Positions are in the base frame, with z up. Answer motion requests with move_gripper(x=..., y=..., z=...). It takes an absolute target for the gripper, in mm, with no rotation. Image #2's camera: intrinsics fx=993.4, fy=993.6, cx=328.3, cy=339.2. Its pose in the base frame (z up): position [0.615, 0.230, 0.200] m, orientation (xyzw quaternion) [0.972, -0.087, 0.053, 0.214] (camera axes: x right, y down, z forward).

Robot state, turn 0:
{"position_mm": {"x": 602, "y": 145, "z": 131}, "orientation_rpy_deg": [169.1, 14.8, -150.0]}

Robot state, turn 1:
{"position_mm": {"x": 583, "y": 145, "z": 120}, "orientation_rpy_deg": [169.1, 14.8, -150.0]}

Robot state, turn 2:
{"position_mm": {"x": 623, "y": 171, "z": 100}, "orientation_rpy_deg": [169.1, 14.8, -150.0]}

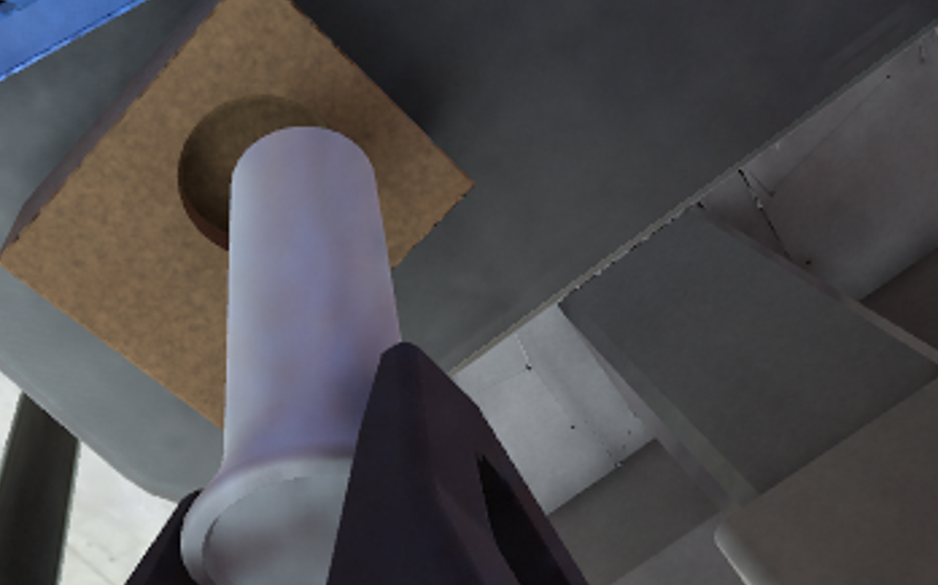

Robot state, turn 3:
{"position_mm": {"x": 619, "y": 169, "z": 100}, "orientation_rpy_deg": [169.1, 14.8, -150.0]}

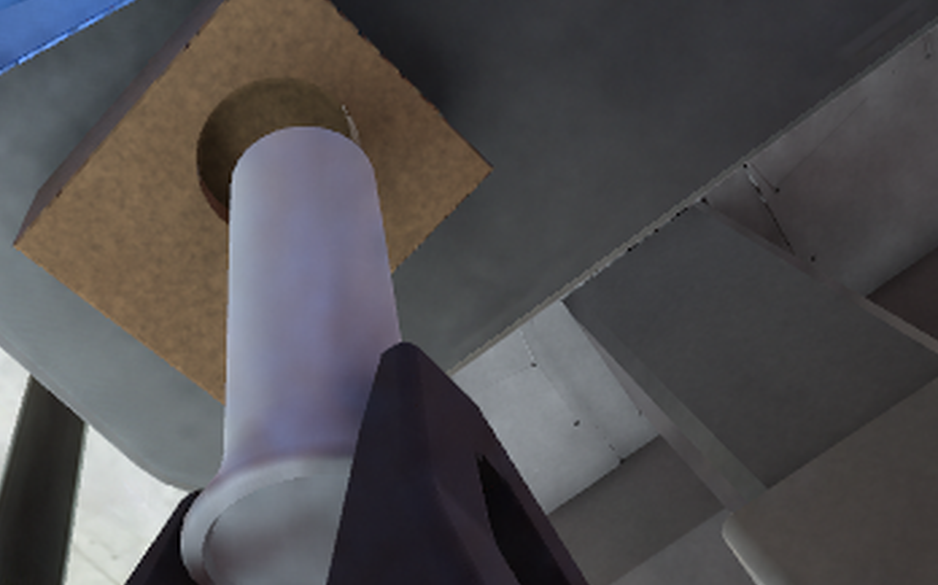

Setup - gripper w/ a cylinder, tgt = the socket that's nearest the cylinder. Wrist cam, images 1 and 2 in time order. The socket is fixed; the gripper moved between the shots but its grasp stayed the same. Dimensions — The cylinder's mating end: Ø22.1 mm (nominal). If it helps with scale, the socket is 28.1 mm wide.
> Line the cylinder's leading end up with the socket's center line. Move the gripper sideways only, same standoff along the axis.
move_gripper(x=617, y=169, z=100)
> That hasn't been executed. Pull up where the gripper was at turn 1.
{"x": 583, "y": 145, "z": 120}
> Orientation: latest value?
[169.1, 14.8, -150.0]
